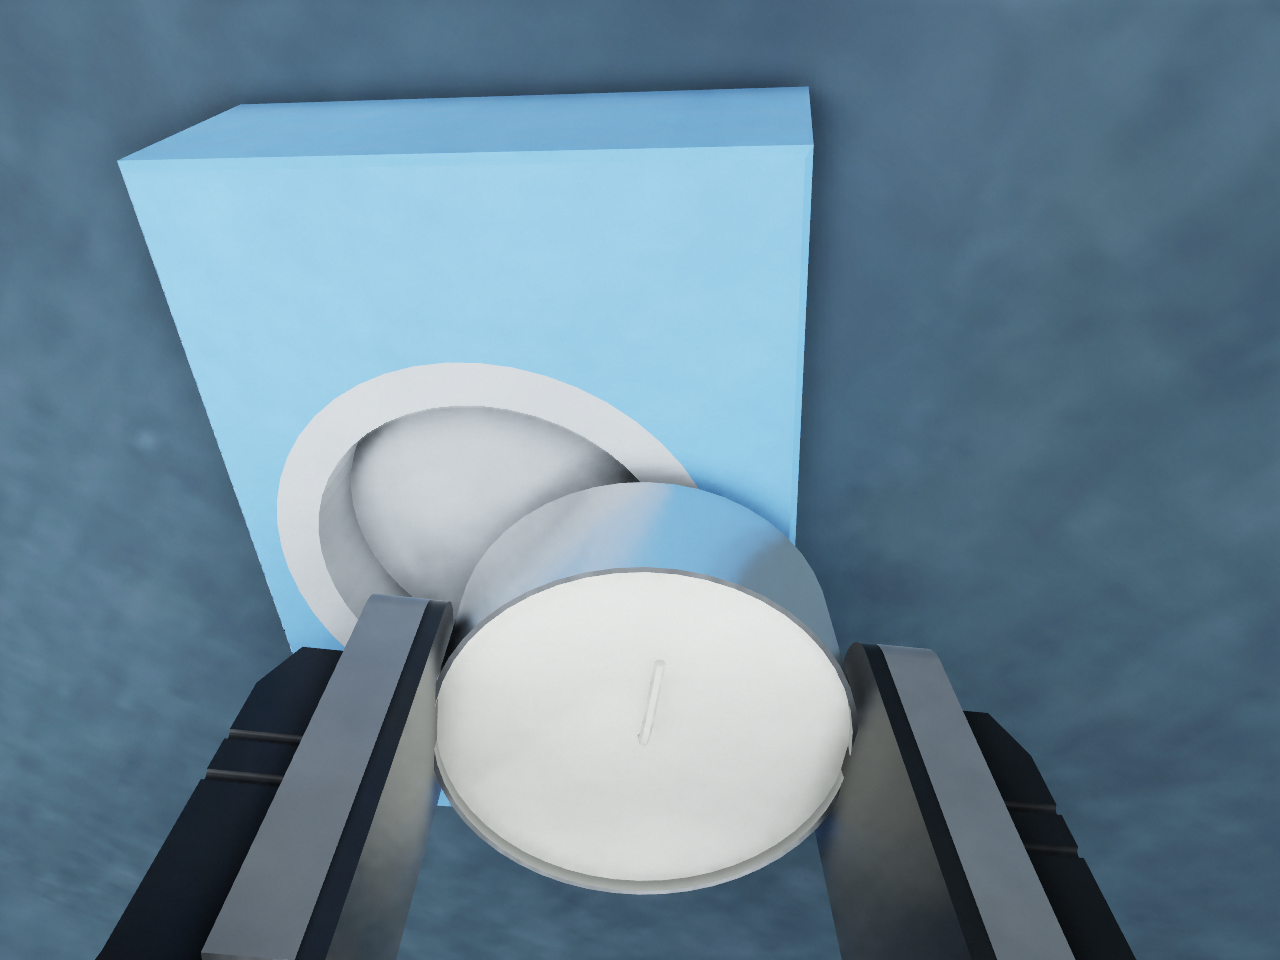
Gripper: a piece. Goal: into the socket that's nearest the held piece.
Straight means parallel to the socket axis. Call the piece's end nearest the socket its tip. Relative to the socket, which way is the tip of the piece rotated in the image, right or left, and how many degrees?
Left, 5.1 degrees
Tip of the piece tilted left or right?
Left
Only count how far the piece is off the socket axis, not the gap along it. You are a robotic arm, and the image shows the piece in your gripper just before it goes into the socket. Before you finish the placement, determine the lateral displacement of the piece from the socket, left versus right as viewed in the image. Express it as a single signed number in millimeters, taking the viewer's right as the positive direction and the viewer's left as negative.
+16.9 mm
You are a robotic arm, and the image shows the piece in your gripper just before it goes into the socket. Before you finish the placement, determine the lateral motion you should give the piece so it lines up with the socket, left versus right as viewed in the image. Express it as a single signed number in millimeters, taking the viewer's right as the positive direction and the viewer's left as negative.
-16.9 mm
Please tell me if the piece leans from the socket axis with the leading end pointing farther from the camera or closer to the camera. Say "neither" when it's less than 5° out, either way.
farther
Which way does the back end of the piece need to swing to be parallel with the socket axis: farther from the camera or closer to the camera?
farther
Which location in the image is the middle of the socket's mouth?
[498, 567]
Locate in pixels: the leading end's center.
[643, 643]
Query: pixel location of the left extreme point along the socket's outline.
[318, 516]
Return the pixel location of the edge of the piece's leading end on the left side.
[461, 601]
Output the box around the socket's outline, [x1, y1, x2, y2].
[318, 406, 682, 697]
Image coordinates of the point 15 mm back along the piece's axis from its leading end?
[642, 748]
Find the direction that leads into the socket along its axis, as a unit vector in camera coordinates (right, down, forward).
[0.13, -0.55, 0.82]
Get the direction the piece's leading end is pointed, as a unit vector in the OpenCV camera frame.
[0.01, -0.46, 0.89]
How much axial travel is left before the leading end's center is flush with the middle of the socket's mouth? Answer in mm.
5.5 mm
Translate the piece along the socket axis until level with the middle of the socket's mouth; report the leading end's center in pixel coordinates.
[649, 608]
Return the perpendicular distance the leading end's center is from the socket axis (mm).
16.9 mm
